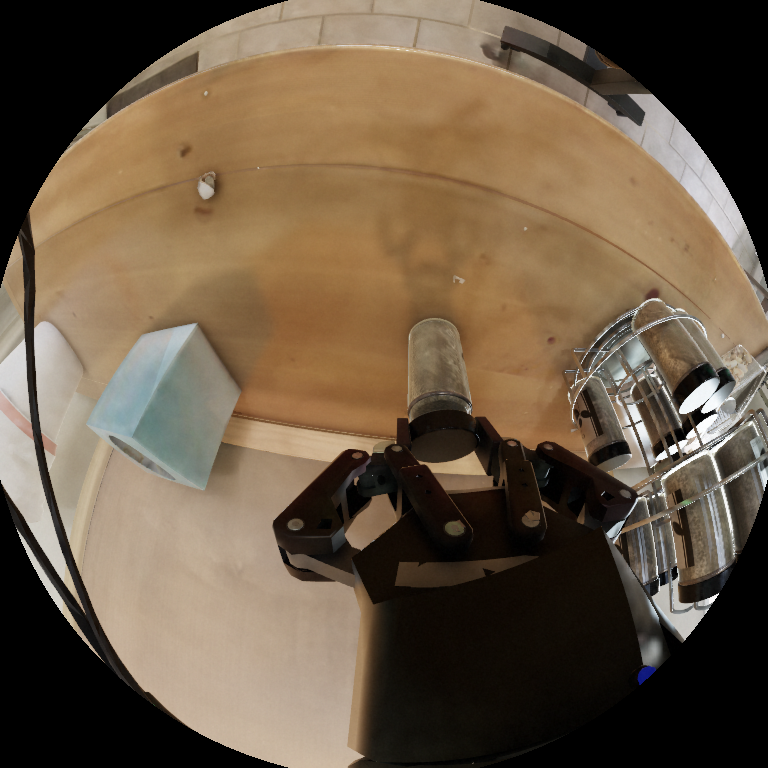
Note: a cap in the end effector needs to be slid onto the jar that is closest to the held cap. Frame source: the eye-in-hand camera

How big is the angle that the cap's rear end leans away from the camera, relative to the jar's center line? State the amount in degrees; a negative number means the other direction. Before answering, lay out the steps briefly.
If it were straight, the cap would be seen about 60° from end-on
It's seen about 60° from end-on
Its rear end leans 60 - 60 = 0°
Final answer: 0
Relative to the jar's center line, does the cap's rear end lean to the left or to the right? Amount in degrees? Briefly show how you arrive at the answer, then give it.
Leading end at (441, 430)
10 mm back along its center line: (442, 444)
If it were straight, that would be at (441, 444)
The difference has a component of 1.2 px to the right
At about 1.67 px/mm, that's 1.2 / 1.67 = 0.7 mm
Its rear end leans asin(0.7 / 10) = 4° that way, so its leading end points to the left
Final answer: 4 degrees right
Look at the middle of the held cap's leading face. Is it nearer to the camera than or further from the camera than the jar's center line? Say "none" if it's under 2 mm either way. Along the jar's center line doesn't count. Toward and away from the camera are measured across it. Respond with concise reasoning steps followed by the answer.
Leading end at (441, 430), jar at (441, 427)
Gap along the axis ≈ 3.5 mm
Pushed straight on, it lands at (440, 425)
Its miss has a component of 2.4 px nearer to the camera
Scale that way ≈ 0.82 px/mm
Offset = 2.4 / 0.82 = 2.9 mm
Final answer: nearer
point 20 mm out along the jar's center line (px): (442, 456)
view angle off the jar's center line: 59 degrees
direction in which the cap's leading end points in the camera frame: [0.00, -0.76, 0.66]
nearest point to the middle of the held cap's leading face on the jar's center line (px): (441, 432)
